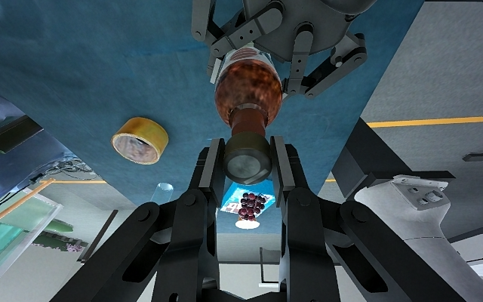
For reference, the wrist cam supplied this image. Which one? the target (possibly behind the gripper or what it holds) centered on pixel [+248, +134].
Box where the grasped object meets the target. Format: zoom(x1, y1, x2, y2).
zoom(190, 90, 290, 190)
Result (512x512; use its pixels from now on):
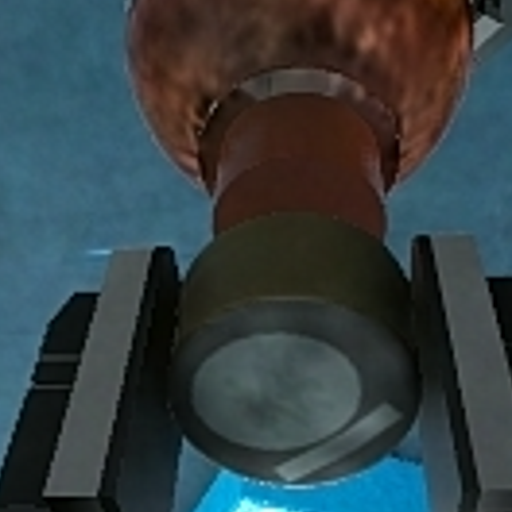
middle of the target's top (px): (298, 228)
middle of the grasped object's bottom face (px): (295, 313)
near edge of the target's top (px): (298, 154)
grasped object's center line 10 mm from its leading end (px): (294, 360)
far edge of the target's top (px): (299, 292)
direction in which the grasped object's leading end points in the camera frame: [0.04, -0.57, 0.82]
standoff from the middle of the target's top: 14.7 mm
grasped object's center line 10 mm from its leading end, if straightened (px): (295, 371)
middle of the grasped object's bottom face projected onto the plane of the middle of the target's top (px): (294, 242)
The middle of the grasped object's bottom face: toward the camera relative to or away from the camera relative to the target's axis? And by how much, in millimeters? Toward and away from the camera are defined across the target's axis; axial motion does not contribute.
2.5 mm away
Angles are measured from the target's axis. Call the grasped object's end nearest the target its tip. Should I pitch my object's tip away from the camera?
No.
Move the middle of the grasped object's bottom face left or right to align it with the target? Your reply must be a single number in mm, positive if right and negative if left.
0.6
